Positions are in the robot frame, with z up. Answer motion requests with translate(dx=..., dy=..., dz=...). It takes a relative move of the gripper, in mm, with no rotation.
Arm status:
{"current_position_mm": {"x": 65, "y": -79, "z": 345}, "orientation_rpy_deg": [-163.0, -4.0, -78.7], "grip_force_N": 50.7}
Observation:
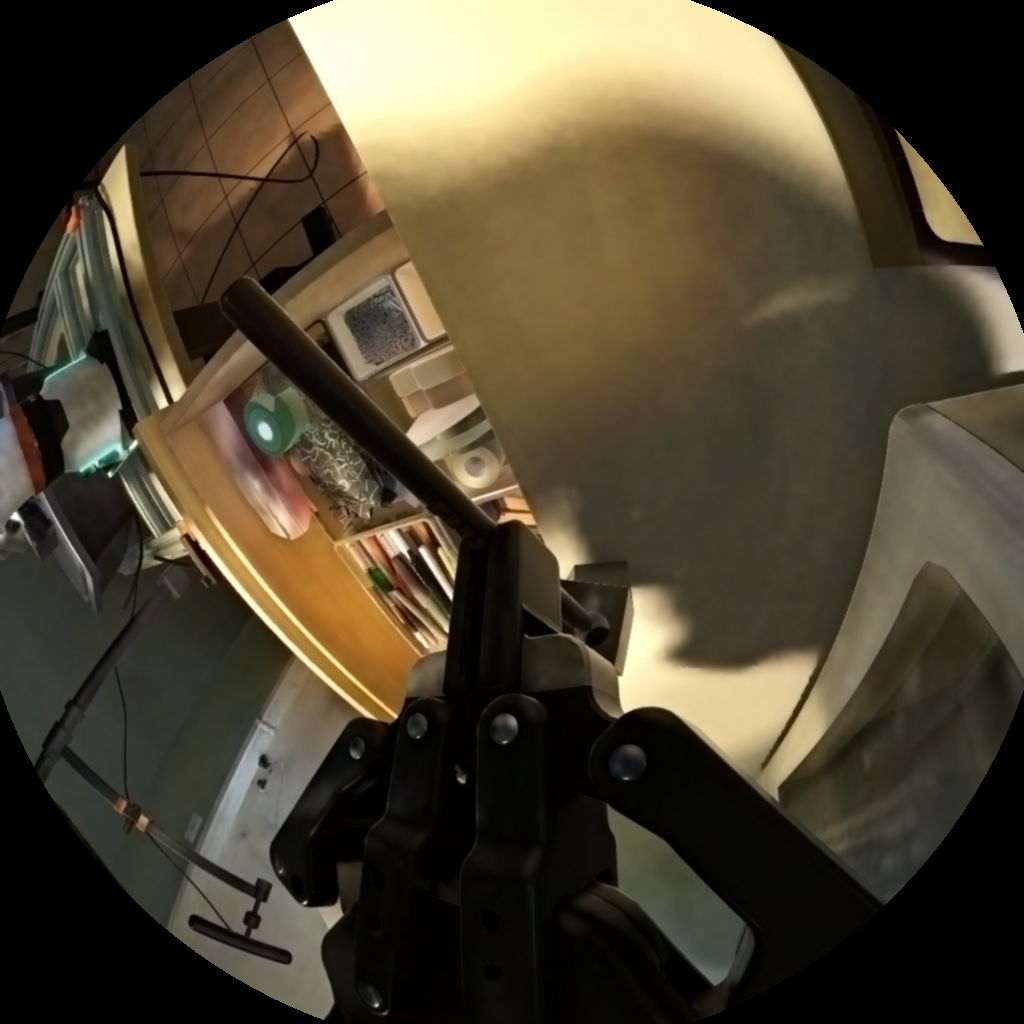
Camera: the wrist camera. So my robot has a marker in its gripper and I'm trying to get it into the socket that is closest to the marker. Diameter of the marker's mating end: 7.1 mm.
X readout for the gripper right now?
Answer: 65 mm
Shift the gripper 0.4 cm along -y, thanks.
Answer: translate(dx=0, dy=-4, dz=0)
